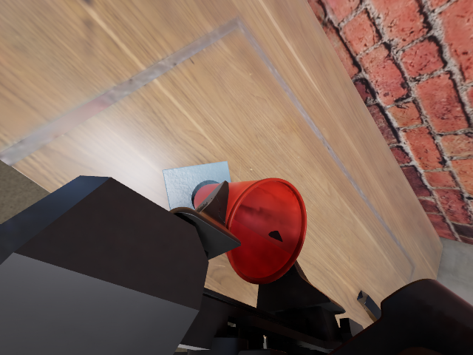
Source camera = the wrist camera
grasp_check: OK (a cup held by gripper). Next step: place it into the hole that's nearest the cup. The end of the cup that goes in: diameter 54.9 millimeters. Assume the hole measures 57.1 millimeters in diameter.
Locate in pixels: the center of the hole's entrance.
(209, 197)
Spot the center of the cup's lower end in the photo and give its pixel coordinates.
(210, 200)
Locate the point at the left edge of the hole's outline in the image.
(191, 198)
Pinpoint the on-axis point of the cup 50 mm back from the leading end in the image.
(223, 206)
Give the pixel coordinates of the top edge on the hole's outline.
(210, 180)
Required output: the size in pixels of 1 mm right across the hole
0.6
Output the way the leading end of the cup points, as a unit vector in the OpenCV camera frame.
[-0.49, -0.01, 0.87]
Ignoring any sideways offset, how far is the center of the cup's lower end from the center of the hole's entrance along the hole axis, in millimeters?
Can't tell exactly from nearly end-on: probably 0 to 22 mm. A look from the side would settle it.
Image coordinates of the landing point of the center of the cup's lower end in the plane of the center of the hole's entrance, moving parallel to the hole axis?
(209, 200)
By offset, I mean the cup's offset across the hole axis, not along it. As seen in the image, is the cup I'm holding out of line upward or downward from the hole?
downward
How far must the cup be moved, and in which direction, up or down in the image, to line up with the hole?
3.4 mm up
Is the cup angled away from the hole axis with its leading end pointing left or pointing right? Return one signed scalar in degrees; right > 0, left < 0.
-6
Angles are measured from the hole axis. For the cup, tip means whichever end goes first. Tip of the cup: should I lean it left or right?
Right.
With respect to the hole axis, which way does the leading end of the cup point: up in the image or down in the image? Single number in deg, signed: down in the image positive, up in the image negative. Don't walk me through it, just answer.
-4
